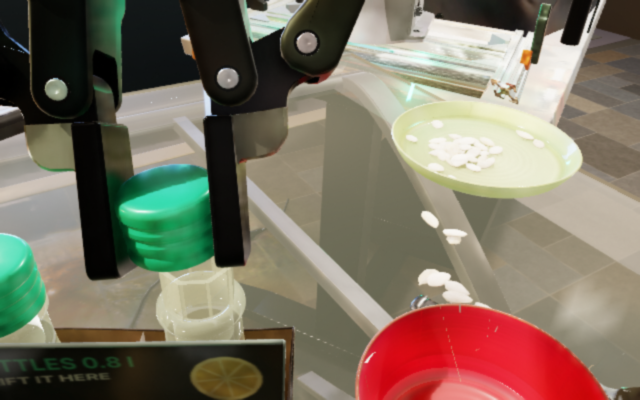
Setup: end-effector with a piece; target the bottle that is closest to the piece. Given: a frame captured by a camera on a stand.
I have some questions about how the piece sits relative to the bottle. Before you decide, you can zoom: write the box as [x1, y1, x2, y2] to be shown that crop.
[90, 160, 290, 360]
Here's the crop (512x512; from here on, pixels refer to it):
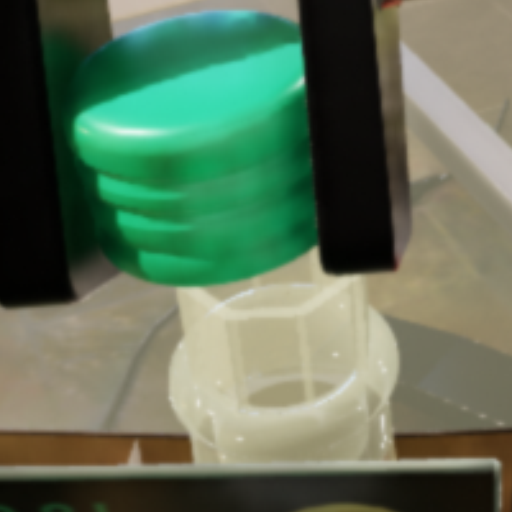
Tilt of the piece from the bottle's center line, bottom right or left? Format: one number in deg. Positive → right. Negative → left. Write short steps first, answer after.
Bottom at (228, 212)
10 mm back along its center line: (208, 130)
If it were straight, that would be at (217, 133)
The difference has a component of 8.6 px left
At about 10.53 px/mm, that's 8.6 / 10.53 = 0.8 mm
Its rear end leans asin(0.8 / 10) = 5° that way, so its bottom points right
Answer: 5
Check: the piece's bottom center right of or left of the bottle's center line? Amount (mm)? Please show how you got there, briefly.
Bottom at (228, 212), bottle at (271, 256)
Gap along the axis ≈ 6.8 mm
Pushed straight on, it lands at (235, 262)
Its miss has a component of 36.7 px left
Scale that way ≈ 9.76 px/mm
Offset = 36.7 / 9.76 = 3.8 mm
Answer: 3.8 mm left
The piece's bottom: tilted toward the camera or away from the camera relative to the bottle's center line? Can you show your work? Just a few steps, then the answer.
Bottom at (228, 212)
10 mm back along its center line: (208, 130)
If it were straight, that would be at (217, 133)
The difference has a component of 3.9 px away from the camera
At about 5.73 px/mm, that's 3.9 / 5.73 = 0.7 mm
Its rear end leans asin(0.7 / 10) = 4° that way, so its bottom points toward the camera
Answer: Toward
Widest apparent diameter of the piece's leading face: 260 px
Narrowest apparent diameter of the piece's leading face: 139 px
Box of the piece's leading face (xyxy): [99, 143, 353, 293]
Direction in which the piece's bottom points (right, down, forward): [0.06, 0.85, 0.52]
